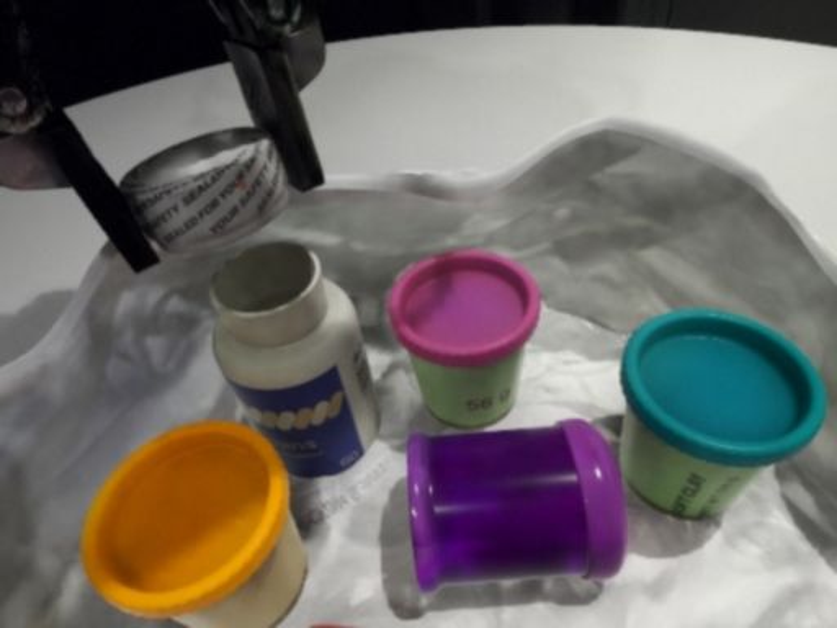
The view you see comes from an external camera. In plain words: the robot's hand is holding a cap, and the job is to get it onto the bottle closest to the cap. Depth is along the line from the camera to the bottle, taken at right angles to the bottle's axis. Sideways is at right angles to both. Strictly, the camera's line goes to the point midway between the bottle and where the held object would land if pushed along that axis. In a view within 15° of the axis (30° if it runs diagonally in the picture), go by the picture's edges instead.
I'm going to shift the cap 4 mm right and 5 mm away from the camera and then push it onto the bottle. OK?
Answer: No. That move goes the wrong way. Swing the cap's top 3° right and 9° towards the camera, pivoting on its lower end. Move the cap 4 mm right and 5 mm towards the camera. Then slide it straight on.
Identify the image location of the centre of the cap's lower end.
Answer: [224, 216]
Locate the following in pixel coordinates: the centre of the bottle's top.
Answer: [264, 275]
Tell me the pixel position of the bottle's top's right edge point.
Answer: [317, 256]
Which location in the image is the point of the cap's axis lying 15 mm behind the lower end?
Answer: [199, 165]
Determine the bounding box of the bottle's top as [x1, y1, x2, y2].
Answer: [208, 241, 320, 315]
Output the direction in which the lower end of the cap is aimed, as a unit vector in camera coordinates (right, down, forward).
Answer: [0.22, 0.77, 0.60]
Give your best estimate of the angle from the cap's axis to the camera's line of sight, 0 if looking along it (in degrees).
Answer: 69°
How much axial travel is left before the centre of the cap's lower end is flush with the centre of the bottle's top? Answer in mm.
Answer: 19 mm
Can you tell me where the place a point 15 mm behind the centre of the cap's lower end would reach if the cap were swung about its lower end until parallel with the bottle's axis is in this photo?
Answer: [203, 167]
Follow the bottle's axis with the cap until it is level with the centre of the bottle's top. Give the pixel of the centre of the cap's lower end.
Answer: [247, 270]
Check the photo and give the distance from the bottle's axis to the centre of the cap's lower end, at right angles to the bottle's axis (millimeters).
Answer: 7 mm
